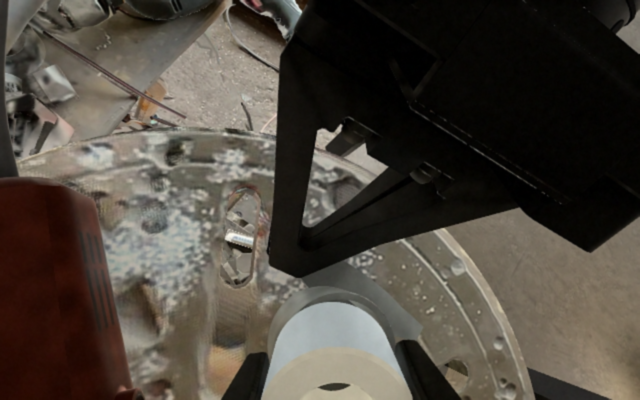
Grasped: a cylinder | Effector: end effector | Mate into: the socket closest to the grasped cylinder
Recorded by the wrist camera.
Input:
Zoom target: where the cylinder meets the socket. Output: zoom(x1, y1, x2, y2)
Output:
zoom(200, 170, 430, 400)
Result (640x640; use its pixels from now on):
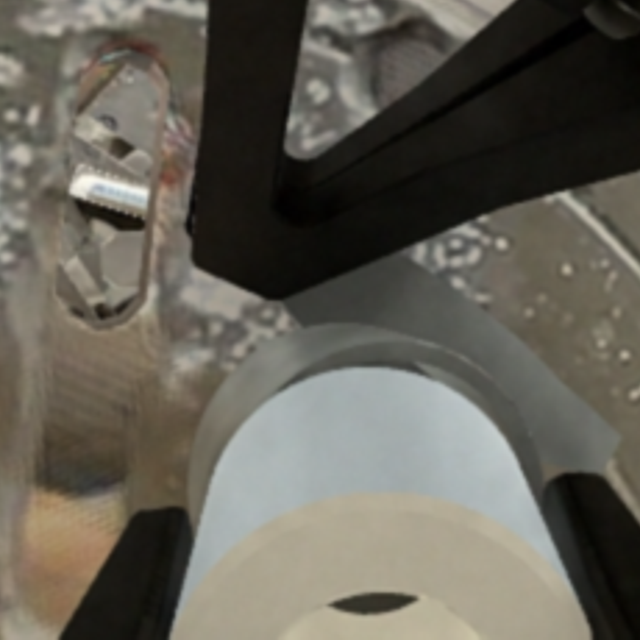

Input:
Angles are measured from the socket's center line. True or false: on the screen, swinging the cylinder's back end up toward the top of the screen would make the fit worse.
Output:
False

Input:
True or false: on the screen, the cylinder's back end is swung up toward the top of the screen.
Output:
False

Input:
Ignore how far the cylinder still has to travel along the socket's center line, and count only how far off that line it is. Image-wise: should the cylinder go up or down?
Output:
Down

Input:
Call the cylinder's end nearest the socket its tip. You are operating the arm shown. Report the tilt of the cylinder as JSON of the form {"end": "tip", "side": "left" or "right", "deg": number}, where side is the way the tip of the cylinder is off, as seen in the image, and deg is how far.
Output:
{"end": "tip", "side": "right", "deg": 14.8}

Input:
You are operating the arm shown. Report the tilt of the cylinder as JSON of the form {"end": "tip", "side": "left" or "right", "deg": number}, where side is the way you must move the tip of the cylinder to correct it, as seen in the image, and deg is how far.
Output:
{"end": "tip", "side": "left", "deg": 14.8}

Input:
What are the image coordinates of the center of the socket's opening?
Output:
[389, 518]

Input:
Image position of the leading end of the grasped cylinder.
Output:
[367, 521]

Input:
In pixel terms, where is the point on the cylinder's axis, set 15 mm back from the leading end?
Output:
[373, 597]

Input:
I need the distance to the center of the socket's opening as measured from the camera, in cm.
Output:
12.8 cm

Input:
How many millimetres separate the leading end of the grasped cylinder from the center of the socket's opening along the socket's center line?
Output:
6.0 mm

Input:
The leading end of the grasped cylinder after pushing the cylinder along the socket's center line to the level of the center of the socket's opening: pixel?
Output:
[351, 507]

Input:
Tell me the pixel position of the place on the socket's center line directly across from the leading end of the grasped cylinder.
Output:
[406, 533]

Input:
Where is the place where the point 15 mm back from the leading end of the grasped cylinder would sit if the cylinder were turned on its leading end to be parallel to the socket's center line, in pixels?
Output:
[414, 565]
